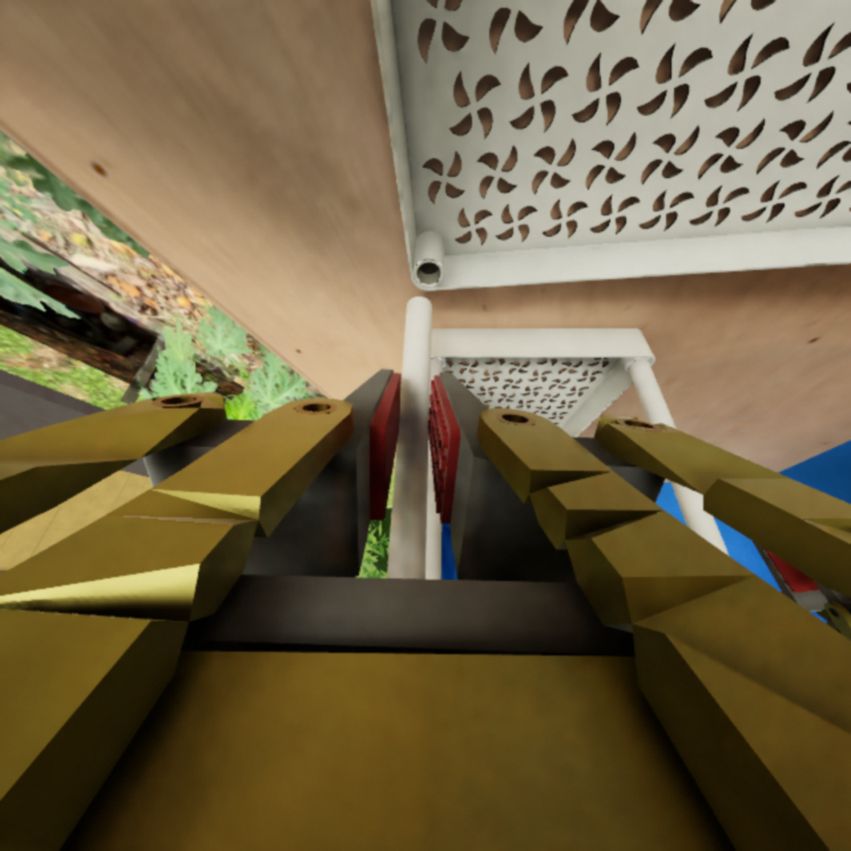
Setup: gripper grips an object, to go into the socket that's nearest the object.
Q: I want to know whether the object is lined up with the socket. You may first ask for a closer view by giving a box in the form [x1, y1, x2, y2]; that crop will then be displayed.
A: [360, 250, 500, 390]
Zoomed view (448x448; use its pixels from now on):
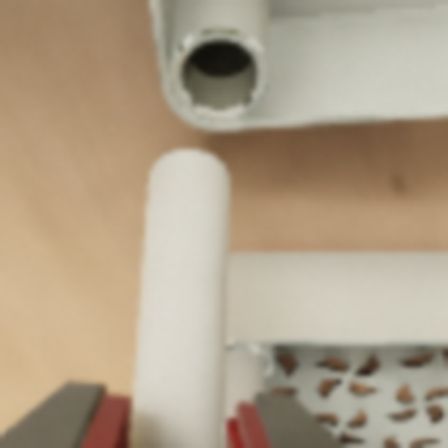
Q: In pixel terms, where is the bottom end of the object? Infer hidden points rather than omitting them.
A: (189, 181)
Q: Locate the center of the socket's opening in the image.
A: (219, 78)
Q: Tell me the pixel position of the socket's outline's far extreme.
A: (218, 112)
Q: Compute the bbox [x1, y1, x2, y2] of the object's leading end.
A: [149, 148, 230, 211]
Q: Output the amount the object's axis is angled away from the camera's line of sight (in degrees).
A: 44
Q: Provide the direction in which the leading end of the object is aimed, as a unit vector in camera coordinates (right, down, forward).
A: [0.03, -0.91, 0.41]
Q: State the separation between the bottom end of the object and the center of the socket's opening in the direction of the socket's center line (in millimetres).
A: 24.2
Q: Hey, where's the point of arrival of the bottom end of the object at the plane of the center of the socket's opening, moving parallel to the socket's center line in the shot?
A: (194, 77)
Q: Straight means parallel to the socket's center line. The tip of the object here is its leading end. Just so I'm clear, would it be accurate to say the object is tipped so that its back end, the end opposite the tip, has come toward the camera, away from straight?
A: No
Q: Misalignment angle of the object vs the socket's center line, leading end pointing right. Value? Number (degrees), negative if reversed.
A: 0
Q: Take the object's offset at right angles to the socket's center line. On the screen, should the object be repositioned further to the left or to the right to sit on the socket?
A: It should be repositioned further to the right.
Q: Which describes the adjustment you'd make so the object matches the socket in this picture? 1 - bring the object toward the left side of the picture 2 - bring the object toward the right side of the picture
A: 2
